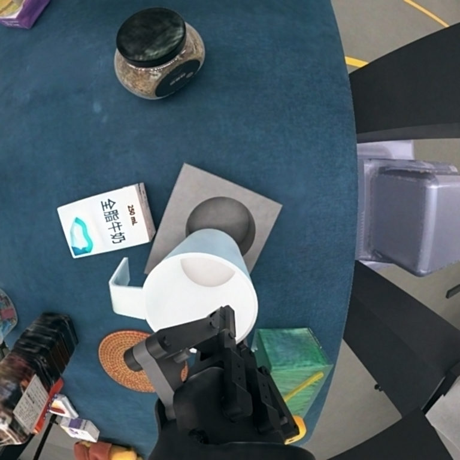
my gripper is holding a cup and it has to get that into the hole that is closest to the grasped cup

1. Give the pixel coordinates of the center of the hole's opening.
(220, 231)

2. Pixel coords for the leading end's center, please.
(209, 259)

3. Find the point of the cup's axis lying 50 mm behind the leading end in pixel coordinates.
(205, 278)

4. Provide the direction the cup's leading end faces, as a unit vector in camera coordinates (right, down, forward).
[-0.01, -0.21, 0.98]

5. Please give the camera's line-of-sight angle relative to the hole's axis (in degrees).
16°

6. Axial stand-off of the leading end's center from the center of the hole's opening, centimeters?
Hard to tell from this far: about 0.00 to 0.80 cm. A closer look would settle it.

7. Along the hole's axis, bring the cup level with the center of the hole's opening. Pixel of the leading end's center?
(209, 257)

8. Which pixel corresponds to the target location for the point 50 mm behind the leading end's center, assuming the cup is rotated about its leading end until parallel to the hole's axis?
(211, 280)

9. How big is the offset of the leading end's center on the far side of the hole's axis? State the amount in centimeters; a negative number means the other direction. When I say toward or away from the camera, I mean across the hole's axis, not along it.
2.63

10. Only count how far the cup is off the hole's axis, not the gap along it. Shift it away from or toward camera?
Toward

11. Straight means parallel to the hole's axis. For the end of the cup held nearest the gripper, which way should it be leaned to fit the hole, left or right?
right

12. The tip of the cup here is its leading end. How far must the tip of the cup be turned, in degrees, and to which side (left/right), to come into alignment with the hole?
6 degrees, left

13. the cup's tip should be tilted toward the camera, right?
yes
